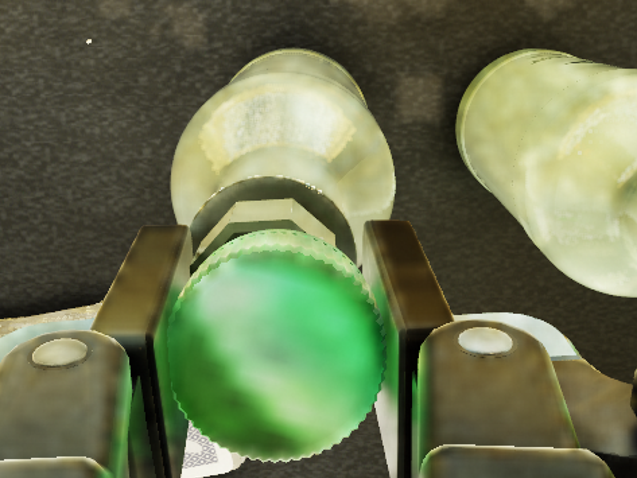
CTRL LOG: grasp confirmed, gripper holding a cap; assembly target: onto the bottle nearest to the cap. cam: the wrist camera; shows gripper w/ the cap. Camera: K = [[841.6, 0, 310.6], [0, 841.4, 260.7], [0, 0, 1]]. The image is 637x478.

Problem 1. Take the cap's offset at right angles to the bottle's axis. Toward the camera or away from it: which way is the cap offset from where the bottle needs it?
Away
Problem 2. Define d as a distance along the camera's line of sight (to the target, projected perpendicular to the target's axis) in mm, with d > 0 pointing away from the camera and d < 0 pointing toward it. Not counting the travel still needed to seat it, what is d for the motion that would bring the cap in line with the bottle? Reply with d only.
-3
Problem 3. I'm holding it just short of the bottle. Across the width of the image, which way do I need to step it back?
To the left.
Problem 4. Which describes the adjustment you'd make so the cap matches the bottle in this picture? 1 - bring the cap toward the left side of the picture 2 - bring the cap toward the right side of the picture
1
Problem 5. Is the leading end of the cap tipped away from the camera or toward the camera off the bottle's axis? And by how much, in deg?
away, 9 deg
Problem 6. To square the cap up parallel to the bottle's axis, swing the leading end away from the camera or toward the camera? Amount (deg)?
toward, 9 deg
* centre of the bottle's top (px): [265, 291]
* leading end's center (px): [278, 327]
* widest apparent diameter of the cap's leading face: 197 px
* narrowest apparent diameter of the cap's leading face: 191 px
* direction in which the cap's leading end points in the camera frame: [-0.02, -0.15, 0.99]
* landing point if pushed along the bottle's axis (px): [279, 317]
